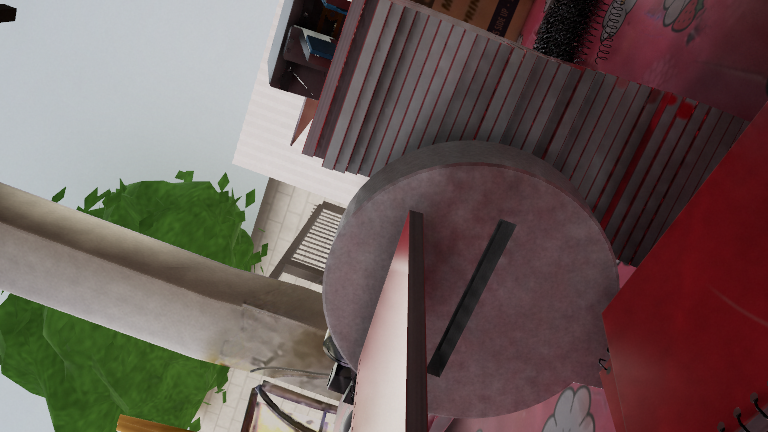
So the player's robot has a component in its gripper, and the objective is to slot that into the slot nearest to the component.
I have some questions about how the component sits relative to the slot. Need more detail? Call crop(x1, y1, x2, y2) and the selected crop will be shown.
crop(180, 82, 530, 432)
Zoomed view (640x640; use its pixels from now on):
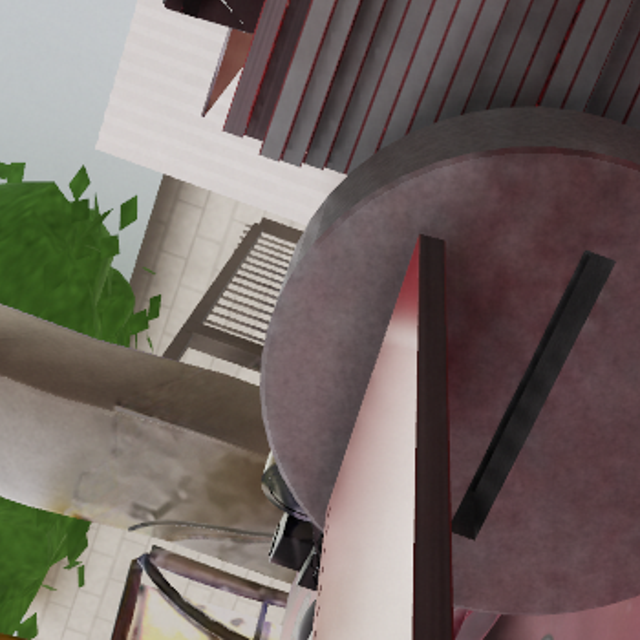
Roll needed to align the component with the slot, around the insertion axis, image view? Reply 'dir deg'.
cw 5
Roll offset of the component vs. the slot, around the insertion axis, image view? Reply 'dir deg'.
ccw 5
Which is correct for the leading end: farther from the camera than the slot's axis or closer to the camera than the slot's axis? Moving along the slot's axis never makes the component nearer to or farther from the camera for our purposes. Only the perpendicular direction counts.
closer
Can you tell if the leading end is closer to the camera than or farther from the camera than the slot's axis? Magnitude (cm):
closer, 0.82 cm
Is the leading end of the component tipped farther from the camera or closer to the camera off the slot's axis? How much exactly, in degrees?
closer, 6°
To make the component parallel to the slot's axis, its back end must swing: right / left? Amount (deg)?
left, 1°
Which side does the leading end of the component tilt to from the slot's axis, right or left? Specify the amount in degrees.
left, 1°
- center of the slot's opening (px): (526, 404)
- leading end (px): (381, 384)
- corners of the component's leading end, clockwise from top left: (419, 233), (445, 240), (349, 513), (326, 508)
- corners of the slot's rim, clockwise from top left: (585, 249), (616, 261), (474, 540), (447, 530)
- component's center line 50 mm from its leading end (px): (371, 541)
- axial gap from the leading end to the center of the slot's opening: 0.62 cm
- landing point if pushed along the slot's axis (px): (383, 370)
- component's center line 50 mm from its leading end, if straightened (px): (364, 518)
